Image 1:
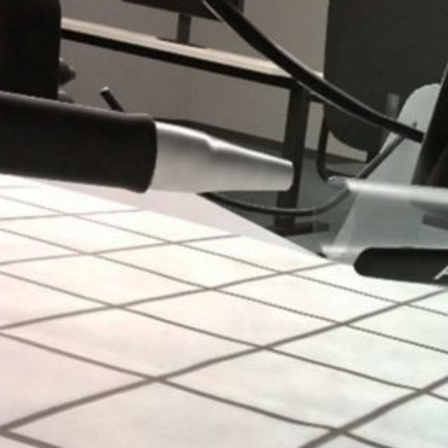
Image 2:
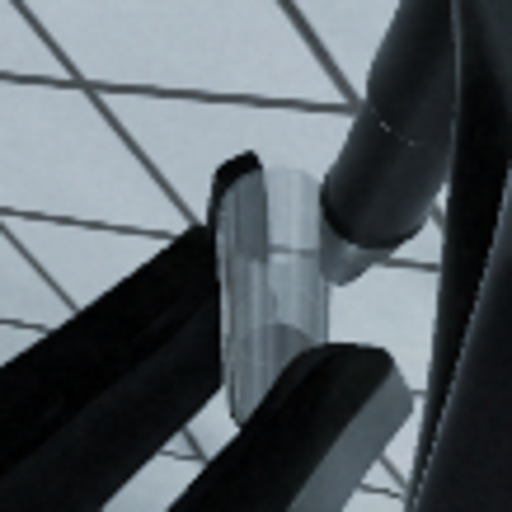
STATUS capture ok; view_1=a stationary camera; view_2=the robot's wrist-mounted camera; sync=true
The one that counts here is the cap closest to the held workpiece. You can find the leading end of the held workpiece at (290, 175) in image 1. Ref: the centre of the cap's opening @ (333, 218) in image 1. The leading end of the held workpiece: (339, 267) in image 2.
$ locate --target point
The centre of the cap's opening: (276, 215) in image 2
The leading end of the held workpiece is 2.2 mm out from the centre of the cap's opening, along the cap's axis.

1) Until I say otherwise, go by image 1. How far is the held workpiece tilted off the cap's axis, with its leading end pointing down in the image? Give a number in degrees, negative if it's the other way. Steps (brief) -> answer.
Leading end at (290, 175)
20 mm back along its center line: (98, 147)
If it were straight, that would be at (106, 156)
The difference has a component of 9.1 px up in the image
At about 9.58 px/mm, that's 9.1 / 9.58 = 0.9 mm
Its back end leans asin(0.9 / 20) = 3° that way, so its leading end points down in the image
Answer: 3
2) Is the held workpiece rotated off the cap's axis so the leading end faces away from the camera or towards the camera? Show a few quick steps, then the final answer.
If it were straight, the held workpiece would be seen about 63° from end-on
It's seen about 73° from end-on
Its back end leans 73 - 63 = 10° away from the camera, so its leading end points towards the camera
Answer: Towards
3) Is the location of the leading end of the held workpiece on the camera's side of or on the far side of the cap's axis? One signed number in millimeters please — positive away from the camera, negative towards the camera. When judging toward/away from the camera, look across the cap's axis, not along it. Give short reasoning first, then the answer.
Image 1: leading end at (290, 175), cap at (333, 218)
Image 2: leading end at (339, 267), cap at (276, 215)
Let g be the gap along the axis, d the offset away from image 1's camera, and s the offset downward in image 1
s ≈ -4.6 mm
In image 1 it looks 5.2 mm out along the axis: 0.87 g + 0.5 d + 0.01 s = 5.2
In image 2 it looks 5.1 mm across the axis (right is positive): 0.96 d + 0.27 s = 5.1
Solving: g = 2.2 mm, d = 6.6 mm
Answer: 6.6
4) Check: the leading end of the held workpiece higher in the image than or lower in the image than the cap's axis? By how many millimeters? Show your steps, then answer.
Leading end at (290, 175), cap at (333, 218)
Gap along the axis ≈ 2.2 mm
Pushed straight in, it lands at (307, 177)
Its miss has a component of 38.0 px up in the image
Scale that way ≈ 8.32 px/mm
Offset = 38.0 / 8.32 = 4.6 mm
Answer: 4.6 mm higher
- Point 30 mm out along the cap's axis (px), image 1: (38, 198)
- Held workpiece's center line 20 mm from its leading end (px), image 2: (386, 177)
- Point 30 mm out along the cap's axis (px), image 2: (275, 38)
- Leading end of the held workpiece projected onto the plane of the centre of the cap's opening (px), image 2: (338, 278)
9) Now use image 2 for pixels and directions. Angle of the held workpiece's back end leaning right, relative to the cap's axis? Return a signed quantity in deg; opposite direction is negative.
9
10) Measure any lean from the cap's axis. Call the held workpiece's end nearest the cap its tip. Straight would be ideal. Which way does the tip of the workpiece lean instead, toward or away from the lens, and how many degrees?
Away from the lens, 5°
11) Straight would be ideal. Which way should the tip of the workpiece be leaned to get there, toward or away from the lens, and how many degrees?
Toward the lens, 5°
